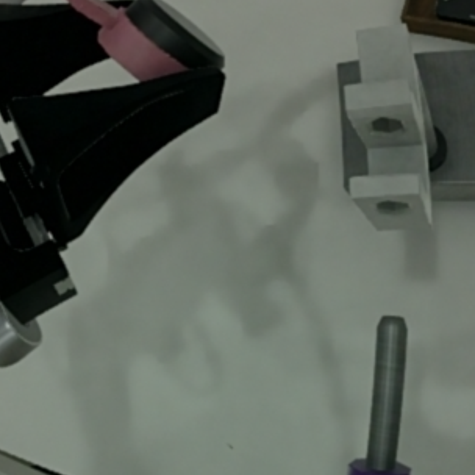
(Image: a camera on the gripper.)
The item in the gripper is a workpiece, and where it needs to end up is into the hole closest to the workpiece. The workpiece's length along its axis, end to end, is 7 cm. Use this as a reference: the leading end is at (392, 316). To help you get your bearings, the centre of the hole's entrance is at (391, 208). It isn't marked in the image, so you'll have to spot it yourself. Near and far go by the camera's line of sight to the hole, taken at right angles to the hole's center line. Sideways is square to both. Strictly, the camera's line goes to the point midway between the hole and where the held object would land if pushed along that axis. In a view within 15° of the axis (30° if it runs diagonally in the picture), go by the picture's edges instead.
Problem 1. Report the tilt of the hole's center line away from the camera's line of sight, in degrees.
71
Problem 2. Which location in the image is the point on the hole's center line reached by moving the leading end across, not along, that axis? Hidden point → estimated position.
(392, 318)
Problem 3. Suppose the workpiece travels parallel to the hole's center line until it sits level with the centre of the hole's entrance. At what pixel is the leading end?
(391, 201)
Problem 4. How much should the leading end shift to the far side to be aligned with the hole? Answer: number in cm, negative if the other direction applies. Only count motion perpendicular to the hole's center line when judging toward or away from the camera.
0.55
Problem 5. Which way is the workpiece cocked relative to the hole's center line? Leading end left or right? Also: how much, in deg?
1 degree right
